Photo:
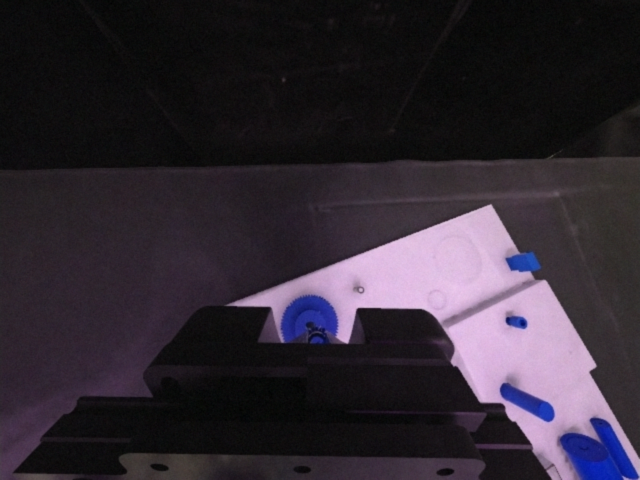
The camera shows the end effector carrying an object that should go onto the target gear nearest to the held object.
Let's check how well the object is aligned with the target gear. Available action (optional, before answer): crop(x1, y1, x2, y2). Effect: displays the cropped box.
crop(270, 280, 370, 380)
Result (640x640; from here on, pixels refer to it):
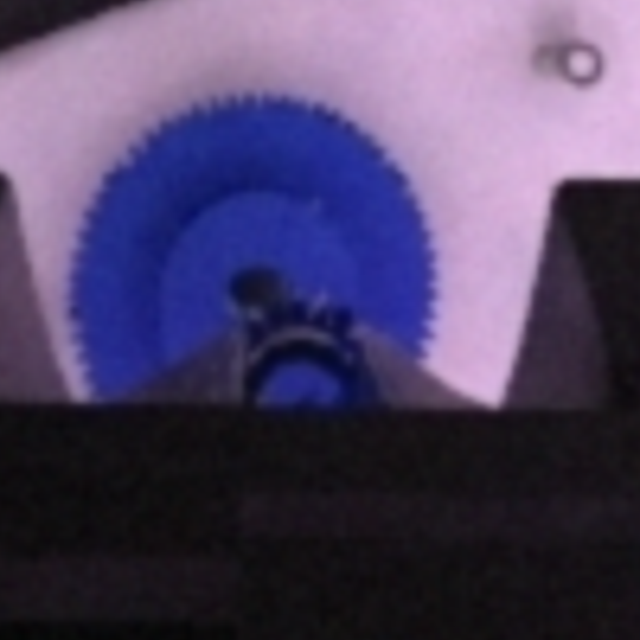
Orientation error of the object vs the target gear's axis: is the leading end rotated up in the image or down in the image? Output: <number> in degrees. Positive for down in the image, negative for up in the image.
4
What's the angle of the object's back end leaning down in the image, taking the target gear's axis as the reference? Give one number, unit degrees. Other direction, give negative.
-4
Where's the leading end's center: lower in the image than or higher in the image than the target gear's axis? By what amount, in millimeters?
3.8 mm lower
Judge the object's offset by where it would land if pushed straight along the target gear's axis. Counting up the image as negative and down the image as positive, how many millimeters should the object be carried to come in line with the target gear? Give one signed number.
-3.8 mm
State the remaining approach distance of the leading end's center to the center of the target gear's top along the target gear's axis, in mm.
Hard to tell when looking along the axis: roughly 20 to 43 mm. A look from the side would settle it.
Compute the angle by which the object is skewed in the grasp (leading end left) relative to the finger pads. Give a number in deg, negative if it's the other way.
1
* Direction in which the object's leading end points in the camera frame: [-0.03, 0.31, 0.95]
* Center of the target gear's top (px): (259, 298)
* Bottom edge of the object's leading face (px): (299, 476)
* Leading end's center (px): (299, 381)
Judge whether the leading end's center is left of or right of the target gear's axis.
Right
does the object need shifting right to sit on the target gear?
no
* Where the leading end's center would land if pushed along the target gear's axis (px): (279, 324)
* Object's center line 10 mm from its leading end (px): (300, 395)
